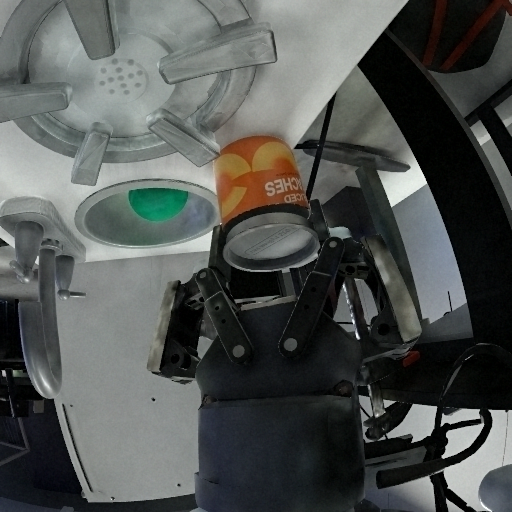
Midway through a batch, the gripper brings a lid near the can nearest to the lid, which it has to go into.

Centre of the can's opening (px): (267, 223)
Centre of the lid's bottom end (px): (270, 239)
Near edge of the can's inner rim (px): (263, 206)
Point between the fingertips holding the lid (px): (268, 216)
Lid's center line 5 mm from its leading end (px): (271, 245)
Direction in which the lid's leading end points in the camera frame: [-0.11, -0.89, 0.45]
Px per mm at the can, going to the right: 1.4
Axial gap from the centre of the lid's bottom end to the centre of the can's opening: 13.8 mm
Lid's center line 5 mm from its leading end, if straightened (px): (272, 246)
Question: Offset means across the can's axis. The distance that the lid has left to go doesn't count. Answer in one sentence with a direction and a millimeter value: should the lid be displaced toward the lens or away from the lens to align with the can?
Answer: It should be displaced 6.0 mm away from the lens.
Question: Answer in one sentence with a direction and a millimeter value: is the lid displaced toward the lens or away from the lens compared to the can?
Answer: It is displaced 6.0 mm toward the lens.
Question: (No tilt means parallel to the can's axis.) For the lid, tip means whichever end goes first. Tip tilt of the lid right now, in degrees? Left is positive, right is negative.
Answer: -3°
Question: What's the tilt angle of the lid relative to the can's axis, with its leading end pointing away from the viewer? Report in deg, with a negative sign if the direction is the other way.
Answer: 13
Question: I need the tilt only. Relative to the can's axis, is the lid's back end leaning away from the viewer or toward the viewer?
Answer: Toward
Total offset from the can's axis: 6.0 mm
